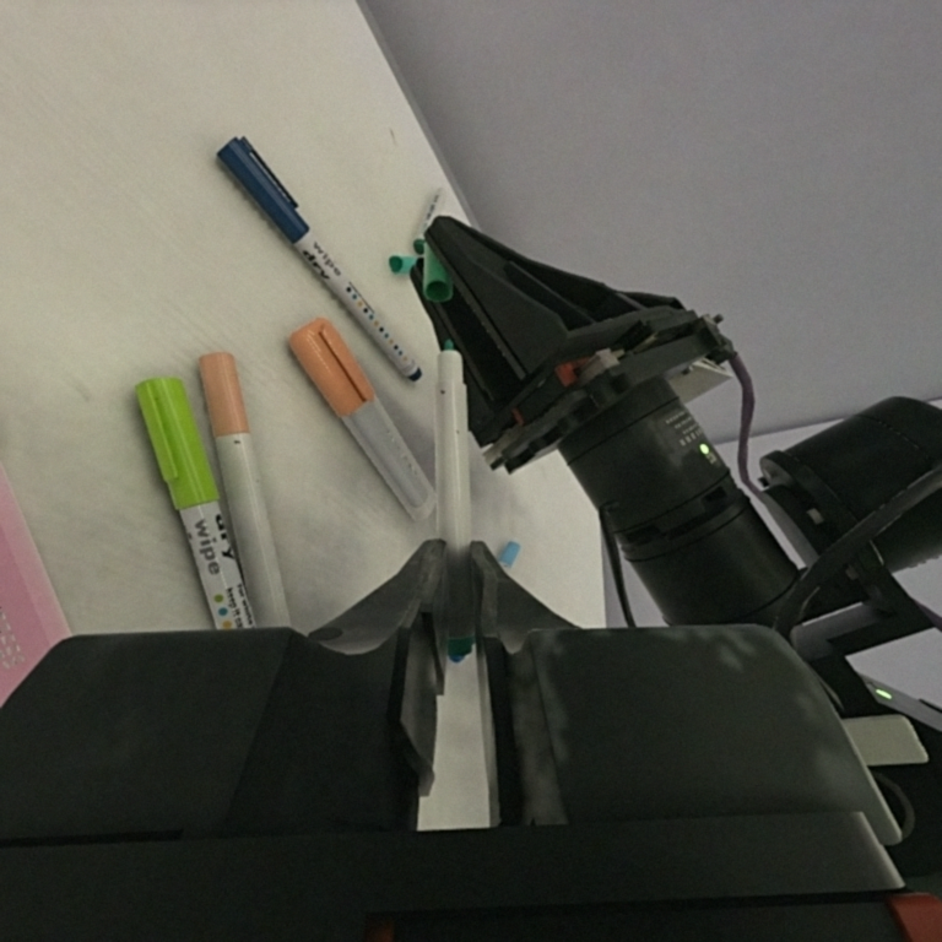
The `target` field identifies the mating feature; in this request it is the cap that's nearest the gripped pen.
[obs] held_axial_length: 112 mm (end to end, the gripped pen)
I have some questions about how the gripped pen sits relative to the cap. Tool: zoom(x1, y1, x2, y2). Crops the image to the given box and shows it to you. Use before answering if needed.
zoom(350, 240, 570, 460)
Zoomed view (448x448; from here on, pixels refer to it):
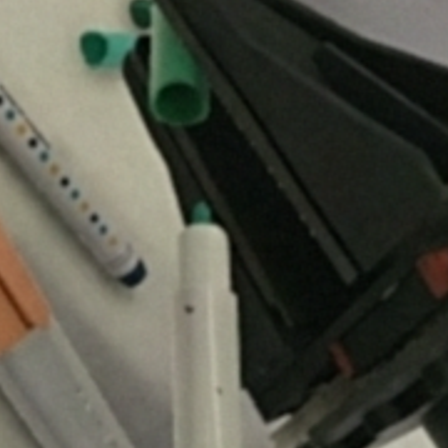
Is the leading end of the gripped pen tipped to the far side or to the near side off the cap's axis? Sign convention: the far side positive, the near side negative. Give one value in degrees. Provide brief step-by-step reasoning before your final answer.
If it were straight, the gripped pen would be seen about 46° from end-on
It's seen about 62° from end-on
Its rear end leans 62 - 46 = 16° to the far side, so its leading end points to the near side
Answer: -16
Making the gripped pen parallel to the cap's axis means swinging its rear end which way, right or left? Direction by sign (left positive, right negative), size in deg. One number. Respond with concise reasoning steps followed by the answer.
Leading end at [200, 203]
30 mm back along its center line: [205, 358]
If it were straight, that would be at [202, 337]
The difference has a component of 3.6 px right
At about 5.69 px/mm, that's 3.6 / 5.69 = 0.6 mm
Its rear end leans asin(0.6 / 30) = 1° that way, so its leading end points left
Answer: 1
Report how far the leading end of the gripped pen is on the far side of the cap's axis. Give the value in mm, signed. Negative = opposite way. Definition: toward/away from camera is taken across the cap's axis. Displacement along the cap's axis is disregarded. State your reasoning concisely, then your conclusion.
Leading end at [200, 203], cap at [179, 103]
Gap along the axis ≈ 28.7 mm
Pushed straight in, it lands at [199, 95]
Its miss has a component of 8.2 px to the near side
Scale that way ≈ 4.15 px/mm
Offset = 8.2 / 4.15 = 2.0 mm
Answer: -2.0
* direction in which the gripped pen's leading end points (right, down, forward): [-0.04, -0.98, 0.18]
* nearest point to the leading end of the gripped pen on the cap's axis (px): [179, 211]
